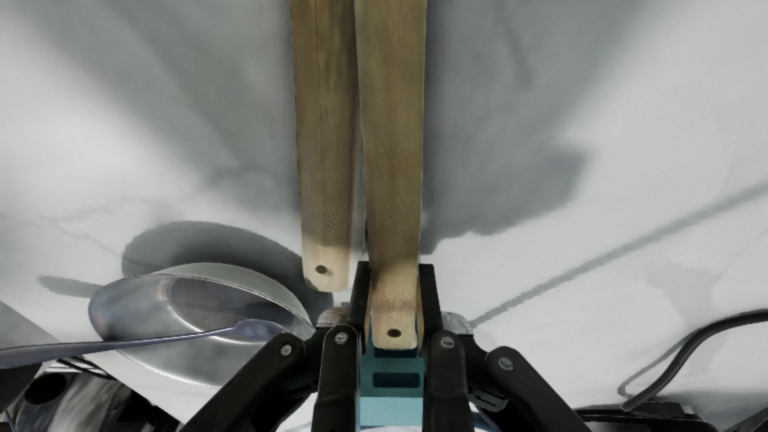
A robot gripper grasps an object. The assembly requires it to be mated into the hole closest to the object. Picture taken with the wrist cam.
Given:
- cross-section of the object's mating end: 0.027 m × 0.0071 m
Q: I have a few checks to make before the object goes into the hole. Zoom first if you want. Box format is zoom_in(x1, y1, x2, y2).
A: zoom_in(340, 230, 510, 400)
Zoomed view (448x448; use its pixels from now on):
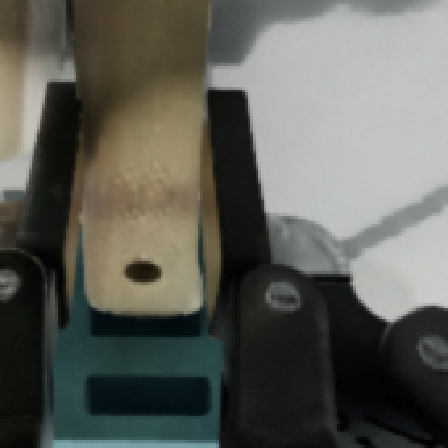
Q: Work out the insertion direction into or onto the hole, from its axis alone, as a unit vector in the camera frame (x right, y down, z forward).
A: [0.02, 0.80, 0.60]
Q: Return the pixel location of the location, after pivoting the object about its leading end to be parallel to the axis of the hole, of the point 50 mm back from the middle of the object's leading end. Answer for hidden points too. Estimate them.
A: (145, 173)
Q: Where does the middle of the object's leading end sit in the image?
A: (145, 306)
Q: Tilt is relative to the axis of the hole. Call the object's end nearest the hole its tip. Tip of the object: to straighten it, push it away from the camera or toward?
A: Away
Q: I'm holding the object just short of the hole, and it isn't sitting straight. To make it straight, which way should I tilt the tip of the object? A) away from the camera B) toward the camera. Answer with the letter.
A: A
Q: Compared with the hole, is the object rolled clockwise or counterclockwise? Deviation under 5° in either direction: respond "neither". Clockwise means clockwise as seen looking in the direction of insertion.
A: neither
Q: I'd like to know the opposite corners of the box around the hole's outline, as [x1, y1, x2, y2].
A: [86, 302, 205, 337]
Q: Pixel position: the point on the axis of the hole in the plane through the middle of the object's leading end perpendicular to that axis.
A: (146, 313)
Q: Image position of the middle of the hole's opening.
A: (146, 319)
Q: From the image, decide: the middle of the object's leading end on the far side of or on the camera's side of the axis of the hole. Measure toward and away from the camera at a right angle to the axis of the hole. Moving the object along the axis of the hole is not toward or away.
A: far side
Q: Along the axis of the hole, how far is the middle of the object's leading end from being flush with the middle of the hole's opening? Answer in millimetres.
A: 3.0 mm
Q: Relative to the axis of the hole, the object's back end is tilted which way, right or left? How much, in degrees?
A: 0°
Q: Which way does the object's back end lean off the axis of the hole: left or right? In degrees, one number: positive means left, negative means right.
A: 0
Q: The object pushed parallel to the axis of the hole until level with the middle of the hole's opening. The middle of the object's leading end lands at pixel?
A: (145, 312)
